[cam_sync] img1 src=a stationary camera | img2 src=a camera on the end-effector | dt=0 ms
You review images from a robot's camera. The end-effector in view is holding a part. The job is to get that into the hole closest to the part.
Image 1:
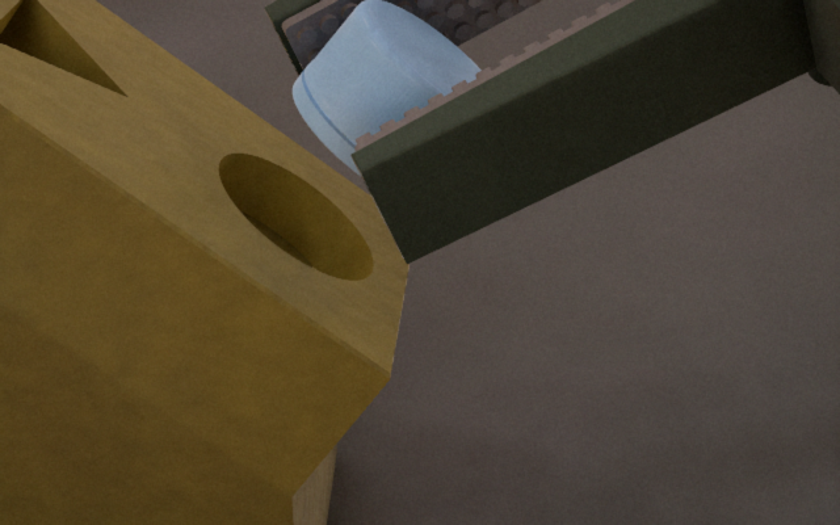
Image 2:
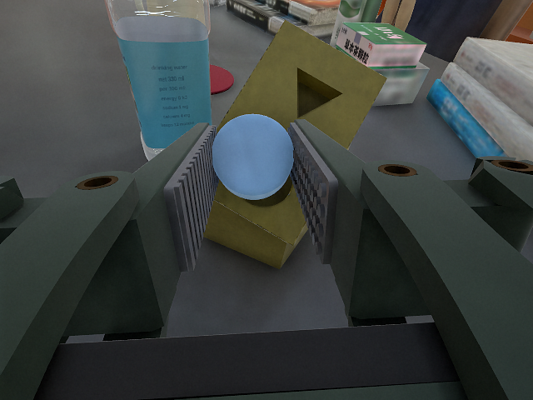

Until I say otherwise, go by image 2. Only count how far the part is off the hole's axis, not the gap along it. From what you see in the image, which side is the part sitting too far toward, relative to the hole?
The left

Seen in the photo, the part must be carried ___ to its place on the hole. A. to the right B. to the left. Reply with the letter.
A

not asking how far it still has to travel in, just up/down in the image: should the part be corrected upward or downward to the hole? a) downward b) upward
a
